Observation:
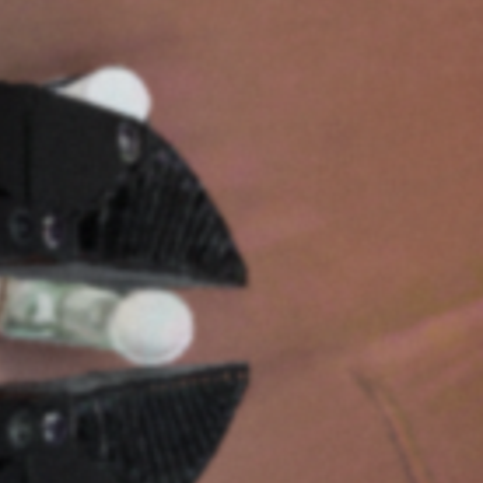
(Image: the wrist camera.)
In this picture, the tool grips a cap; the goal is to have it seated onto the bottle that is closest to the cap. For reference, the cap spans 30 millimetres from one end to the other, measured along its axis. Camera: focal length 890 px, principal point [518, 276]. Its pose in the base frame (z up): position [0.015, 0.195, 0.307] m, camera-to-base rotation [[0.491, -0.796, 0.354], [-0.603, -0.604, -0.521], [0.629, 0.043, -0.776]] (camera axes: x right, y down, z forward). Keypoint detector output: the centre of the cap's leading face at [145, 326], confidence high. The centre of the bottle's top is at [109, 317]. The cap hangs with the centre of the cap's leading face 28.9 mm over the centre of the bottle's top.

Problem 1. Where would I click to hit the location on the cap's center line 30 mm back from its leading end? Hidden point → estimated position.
[152, 326]
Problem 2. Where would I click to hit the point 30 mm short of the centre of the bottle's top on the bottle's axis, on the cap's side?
[145, 327]
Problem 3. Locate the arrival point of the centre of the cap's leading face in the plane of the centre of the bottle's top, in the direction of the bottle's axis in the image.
[111, 317]
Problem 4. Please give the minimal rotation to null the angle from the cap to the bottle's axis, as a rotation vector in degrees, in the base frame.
[14, 4, 0]
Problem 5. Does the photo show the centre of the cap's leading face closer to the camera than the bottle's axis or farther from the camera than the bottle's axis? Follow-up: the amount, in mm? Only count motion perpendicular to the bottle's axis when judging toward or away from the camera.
Farther, 0.4 mm
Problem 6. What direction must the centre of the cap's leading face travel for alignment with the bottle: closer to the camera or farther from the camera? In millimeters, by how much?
Closer, 0.4 mm
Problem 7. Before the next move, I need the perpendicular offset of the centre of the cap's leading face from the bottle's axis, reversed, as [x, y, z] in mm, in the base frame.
[-0.3, 0.3, 0.0]
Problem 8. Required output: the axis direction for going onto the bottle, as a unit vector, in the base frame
[0.00, 0.00, -1.00]
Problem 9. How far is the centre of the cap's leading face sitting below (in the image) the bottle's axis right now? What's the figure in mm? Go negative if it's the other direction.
-0.2
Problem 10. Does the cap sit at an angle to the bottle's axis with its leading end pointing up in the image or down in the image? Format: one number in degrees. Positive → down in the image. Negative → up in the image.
1
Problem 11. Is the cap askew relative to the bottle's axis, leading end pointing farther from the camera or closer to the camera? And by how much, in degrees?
Farther, 15°
